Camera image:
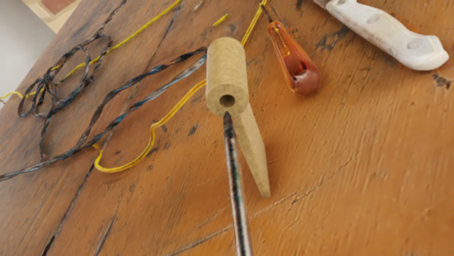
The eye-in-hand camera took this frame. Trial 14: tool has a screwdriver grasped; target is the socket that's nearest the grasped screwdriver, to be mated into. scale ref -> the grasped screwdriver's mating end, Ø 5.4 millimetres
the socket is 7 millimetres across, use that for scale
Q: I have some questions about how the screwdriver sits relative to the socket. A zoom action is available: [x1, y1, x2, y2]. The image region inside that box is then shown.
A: [180, 70, 280, 170]
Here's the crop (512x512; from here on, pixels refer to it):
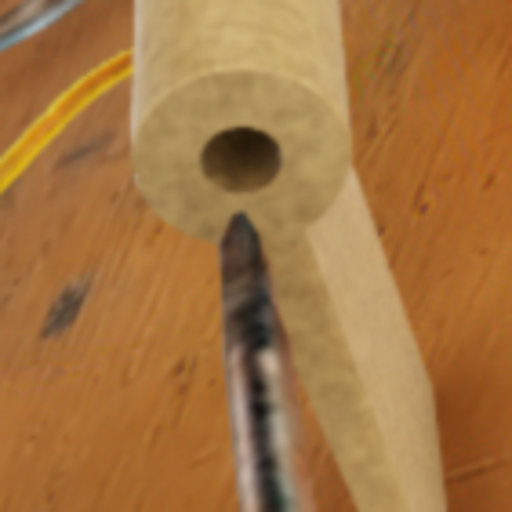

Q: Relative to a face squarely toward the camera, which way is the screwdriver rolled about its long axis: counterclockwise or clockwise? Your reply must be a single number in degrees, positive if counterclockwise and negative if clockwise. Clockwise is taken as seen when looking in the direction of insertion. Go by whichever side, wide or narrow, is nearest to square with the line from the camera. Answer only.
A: +12

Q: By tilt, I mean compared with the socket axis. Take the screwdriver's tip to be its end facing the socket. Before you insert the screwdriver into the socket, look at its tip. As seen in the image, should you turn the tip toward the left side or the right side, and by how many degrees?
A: The right side, 4 degrees

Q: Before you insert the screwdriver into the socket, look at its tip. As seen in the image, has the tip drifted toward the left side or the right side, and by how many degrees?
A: The left side, 4 degrees

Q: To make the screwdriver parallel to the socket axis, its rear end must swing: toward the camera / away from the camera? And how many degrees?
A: toward, 2°
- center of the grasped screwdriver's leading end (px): (239, 215)
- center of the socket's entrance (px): (241, 160)
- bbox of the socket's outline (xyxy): [200, 126, 282, 193]
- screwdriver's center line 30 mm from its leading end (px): (272, 465)
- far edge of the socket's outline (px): (242, 193)
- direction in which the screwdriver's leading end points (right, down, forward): [-0.08, -0.64, 0.76]
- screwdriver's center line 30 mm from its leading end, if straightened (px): (246, 458)
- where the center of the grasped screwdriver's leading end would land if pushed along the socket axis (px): (238, 160)
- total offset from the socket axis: 0.3 mm
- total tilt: 4°
